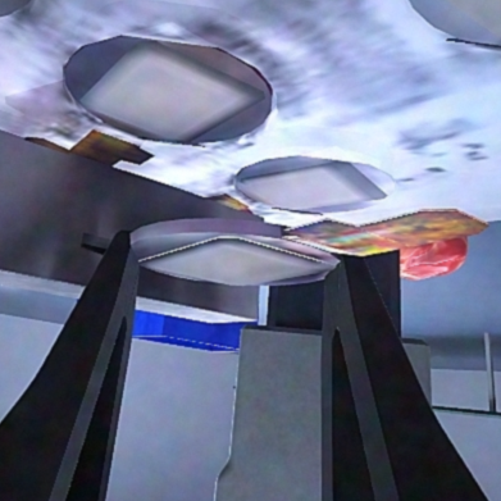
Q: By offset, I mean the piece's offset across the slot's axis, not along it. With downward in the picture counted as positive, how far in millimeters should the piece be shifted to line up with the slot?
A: -5.0 mm
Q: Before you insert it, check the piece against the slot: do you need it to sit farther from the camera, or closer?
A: Farther
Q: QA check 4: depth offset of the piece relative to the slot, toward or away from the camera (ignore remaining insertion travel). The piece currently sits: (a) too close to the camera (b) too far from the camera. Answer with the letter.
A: a
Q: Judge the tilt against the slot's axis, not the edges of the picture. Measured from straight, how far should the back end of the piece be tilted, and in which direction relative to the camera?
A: 2°, away from the camera
